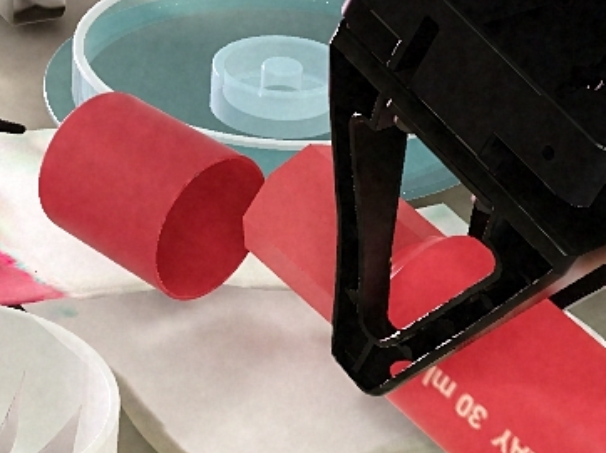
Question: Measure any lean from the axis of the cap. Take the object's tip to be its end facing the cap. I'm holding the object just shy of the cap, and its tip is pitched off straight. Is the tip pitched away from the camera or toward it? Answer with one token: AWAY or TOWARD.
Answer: TOWARD

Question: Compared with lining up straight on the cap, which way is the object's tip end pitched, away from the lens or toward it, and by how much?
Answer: Toward the lens, 7°

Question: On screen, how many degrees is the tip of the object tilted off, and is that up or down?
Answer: 11°, up

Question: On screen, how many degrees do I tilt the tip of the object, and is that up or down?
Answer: 11°, down

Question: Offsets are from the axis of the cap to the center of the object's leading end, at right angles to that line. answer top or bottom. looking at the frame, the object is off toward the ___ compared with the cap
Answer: top

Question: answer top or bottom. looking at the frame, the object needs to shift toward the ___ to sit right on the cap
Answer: bottom
